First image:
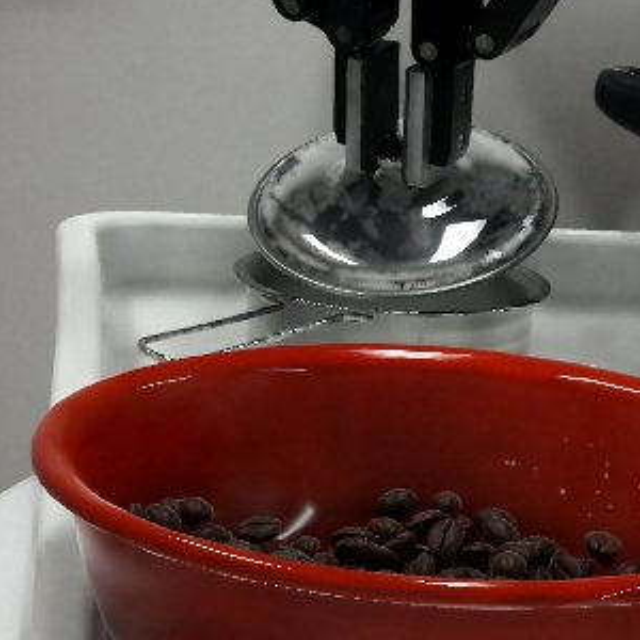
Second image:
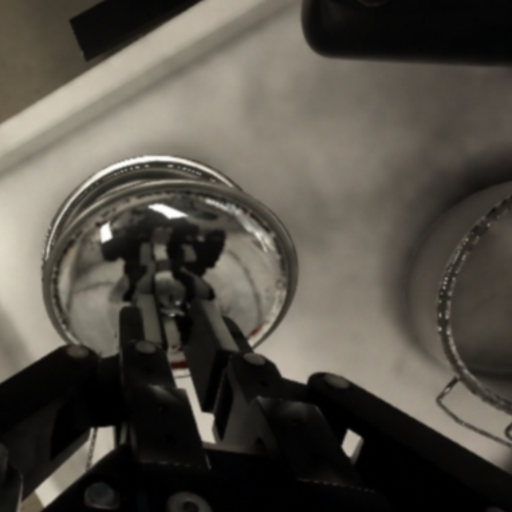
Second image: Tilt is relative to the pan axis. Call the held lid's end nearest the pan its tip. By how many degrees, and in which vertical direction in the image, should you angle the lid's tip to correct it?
24° down
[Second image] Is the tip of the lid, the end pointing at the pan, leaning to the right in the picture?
No
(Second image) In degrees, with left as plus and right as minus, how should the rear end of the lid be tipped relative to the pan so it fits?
+3°
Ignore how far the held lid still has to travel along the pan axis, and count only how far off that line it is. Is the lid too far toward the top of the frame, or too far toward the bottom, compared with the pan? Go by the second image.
Too far toward the bottom
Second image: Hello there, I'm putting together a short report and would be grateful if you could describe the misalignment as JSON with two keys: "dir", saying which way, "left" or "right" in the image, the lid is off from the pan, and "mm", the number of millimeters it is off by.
{"dir": "right", "mm": 3.5}
